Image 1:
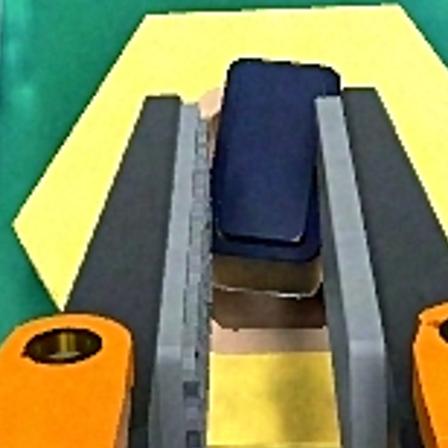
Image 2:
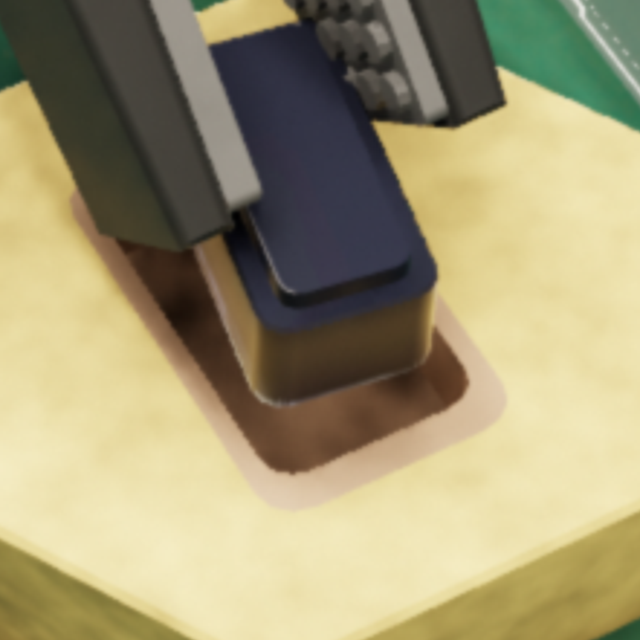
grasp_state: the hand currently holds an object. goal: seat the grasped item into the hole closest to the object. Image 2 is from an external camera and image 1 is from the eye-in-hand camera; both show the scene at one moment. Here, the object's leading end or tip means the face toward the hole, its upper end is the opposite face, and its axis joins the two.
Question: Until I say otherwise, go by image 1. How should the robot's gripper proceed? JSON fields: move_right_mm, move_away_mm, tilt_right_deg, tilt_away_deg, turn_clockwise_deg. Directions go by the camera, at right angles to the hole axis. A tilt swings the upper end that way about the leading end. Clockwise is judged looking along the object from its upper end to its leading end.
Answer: {"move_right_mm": 0.3, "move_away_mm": -0.2, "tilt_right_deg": -1, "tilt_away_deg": -4, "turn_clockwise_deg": -9}
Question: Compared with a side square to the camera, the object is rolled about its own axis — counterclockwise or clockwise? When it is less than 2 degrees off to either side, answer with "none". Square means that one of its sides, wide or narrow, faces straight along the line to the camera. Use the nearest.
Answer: clockwise
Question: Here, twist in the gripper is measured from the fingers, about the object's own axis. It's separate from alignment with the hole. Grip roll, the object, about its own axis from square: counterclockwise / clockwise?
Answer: clockwise
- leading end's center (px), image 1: [274, 195]
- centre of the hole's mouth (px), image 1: [278, 213]
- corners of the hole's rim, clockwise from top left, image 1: [207, 108], [343, 102], [355, 326], [210, 331]
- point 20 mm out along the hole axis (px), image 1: [273, 153]
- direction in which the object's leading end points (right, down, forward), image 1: [0.04, 0.52, 0.85]
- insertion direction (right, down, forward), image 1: [0.05, 0.46, 0.89]
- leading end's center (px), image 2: [290, 251]
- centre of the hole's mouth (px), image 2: [284, 298]
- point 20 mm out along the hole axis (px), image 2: [287, 137]
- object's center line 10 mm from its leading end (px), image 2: [295, 178]
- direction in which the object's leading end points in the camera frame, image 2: [-0.05, 0.62, 0.79]
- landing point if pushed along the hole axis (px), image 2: [289, 297]
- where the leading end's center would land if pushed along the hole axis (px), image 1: [276, 212]
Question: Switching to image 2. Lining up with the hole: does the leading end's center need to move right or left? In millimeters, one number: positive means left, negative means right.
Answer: 0.4
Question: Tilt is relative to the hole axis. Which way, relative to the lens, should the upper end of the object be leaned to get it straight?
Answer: Away from the lens
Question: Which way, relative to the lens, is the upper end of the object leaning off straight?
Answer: Toward the lens
